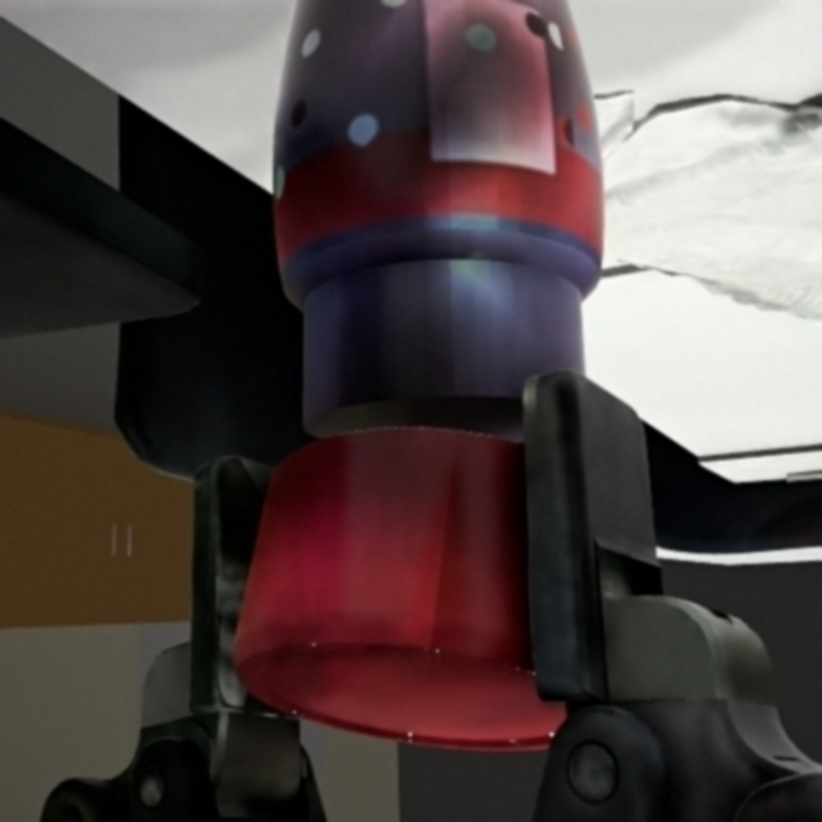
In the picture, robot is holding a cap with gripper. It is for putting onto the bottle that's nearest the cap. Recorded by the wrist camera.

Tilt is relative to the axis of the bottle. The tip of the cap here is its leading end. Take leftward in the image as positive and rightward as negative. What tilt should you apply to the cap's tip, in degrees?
8.4°
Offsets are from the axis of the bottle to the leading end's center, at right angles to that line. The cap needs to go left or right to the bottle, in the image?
Right
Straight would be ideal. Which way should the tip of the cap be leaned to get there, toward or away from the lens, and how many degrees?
Toward the lens, 18.8°
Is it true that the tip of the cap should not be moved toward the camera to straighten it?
No
